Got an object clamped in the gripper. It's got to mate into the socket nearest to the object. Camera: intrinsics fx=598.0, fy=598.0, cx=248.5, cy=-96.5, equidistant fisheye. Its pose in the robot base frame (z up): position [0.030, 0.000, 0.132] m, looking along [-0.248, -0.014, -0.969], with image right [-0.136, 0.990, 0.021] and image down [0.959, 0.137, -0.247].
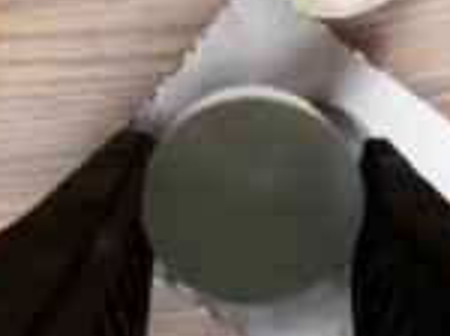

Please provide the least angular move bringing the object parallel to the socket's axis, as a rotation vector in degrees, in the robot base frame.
[-1, 0, 0]
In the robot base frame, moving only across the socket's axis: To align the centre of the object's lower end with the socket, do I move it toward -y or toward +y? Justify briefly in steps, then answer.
Move to the right ≈ 6.8 mm, along [-0.14, 0.99, 0.00]
Move toward the bottom of the picture ≈ 3.1 mm, along [0.99, 0.14, 0.00]
y: 6.8 × 0.99 + 3.1 × 0.14 = 7.2 mm
Final answer: +y
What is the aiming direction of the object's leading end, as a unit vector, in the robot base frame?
[0.00, 0.02, -1.00]
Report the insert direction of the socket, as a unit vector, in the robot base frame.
[0.00, 0.00, -1.00]
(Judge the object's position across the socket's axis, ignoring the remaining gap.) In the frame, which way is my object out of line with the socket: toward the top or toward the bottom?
top
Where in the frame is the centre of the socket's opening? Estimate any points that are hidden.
(289, 192)
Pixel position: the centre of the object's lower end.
(251, 178)
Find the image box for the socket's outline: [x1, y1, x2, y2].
[186, 94, 388, 284]
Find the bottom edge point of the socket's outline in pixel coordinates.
(288, 284)
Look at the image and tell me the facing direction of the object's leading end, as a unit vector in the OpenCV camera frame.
[0.00, 0.25, 0.97]
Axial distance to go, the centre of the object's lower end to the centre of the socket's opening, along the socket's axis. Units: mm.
Unclear from nearly end-on: roughly 0 to 5 mm. A look from the side would settle it.
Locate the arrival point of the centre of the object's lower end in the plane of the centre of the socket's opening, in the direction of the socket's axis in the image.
(251, 177)
